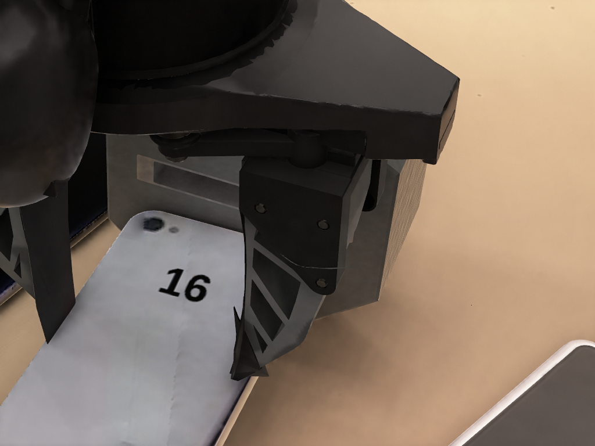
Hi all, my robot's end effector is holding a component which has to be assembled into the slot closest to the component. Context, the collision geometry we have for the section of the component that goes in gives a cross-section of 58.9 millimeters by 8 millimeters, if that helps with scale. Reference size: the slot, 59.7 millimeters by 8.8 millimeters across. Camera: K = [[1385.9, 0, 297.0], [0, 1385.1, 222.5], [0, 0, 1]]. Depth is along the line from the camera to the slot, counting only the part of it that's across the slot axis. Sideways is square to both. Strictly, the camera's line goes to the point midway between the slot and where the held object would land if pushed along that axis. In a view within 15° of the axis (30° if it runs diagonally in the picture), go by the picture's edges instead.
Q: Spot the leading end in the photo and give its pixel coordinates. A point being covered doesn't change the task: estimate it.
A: (226, 237)
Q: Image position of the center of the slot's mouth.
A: (243, 198)
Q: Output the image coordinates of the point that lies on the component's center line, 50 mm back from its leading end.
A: (160, 346)
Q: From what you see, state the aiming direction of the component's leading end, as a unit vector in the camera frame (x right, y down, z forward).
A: [0.34, -0.62, 0.71]
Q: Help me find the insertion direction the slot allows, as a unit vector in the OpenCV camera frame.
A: [0.33, -0.63, 0.70]
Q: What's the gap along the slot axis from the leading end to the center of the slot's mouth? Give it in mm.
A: 2 mm
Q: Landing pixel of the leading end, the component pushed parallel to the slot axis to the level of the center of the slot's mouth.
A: (229, 232)
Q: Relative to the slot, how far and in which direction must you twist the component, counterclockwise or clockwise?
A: Twist it 3° clockwise.
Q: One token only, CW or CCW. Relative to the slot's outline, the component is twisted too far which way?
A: CCW
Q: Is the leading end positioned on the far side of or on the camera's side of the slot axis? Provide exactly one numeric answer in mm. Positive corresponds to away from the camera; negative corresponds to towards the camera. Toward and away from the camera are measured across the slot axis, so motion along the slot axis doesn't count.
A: 16
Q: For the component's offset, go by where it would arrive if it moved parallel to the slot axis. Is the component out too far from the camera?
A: Yes
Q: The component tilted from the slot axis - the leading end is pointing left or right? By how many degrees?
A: Right, 1°
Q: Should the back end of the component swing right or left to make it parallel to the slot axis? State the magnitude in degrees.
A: Right, 1°
